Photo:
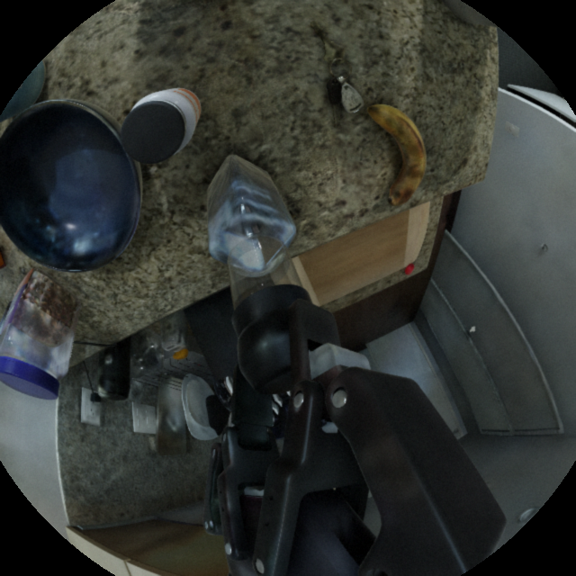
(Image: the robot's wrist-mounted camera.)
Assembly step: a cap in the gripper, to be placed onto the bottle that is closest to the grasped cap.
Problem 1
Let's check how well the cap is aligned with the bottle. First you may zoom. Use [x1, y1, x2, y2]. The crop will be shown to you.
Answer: [200, 240, 340, 380]
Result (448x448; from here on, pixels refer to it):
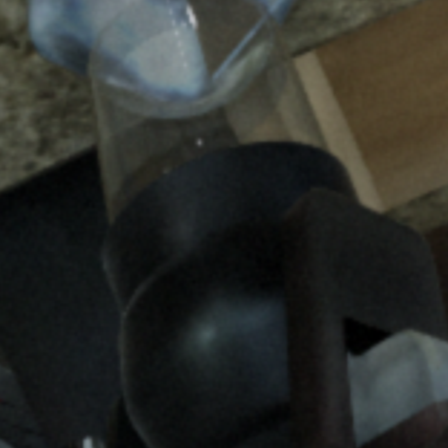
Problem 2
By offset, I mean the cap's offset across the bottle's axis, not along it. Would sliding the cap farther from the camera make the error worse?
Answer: No
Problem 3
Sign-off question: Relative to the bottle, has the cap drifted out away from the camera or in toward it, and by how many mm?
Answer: In toward the camera, 2.3 mm
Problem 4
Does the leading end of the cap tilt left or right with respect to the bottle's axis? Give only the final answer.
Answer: Left
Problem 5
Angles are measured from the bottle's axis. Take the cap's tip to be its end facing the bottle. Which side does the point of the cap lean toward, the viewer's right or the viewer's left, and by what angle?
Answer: The viewer's left, 4°
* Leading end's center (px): [230, 230]
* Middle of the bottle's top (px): [226, 209]
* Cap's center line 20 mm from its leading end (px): [267, 325]
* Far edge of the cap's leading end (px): [247, 289]
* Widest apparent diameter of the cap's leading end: 262 px
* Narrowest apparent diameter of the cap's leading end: 141 px
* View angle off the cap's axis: 58 degrees
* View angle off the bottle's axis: 57 degrees
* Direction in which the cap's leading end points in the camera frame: [-0.34, -0.73, 0.59]
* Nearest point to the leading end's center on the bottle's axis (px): [234, 236]
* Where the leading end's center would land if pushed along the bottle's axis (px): [222, 203]
